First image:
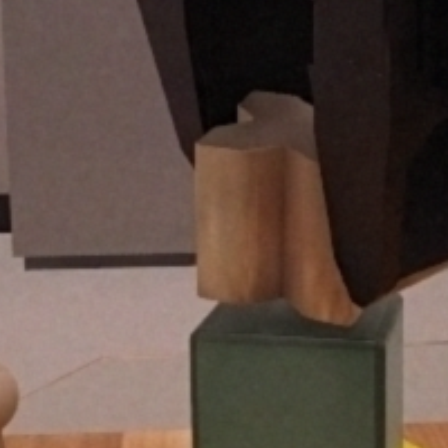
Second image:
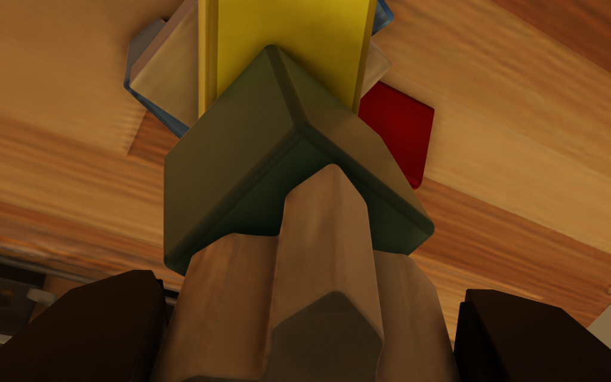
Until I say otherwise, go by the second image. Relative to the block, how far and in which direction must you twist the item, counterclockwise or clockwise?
Twist it 9° counterclockwise.
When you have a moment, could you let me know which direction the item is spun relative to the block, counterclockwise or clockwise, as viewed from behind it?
Clockwise
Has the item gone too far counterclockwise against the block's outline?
No
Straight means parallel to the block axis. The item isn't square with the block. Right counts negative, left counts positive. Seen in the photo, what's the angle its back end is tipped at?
11°
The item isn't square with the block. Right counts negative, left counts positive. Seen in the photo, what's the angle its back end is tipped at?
11°
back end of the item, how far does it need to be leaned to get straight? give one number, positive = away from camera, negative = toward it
+9°
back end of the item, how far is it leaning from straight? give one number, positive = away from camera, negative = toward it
-9°
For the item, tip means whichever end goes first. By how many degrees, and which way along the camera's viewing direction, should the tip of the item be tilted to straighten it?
9° toward the camera
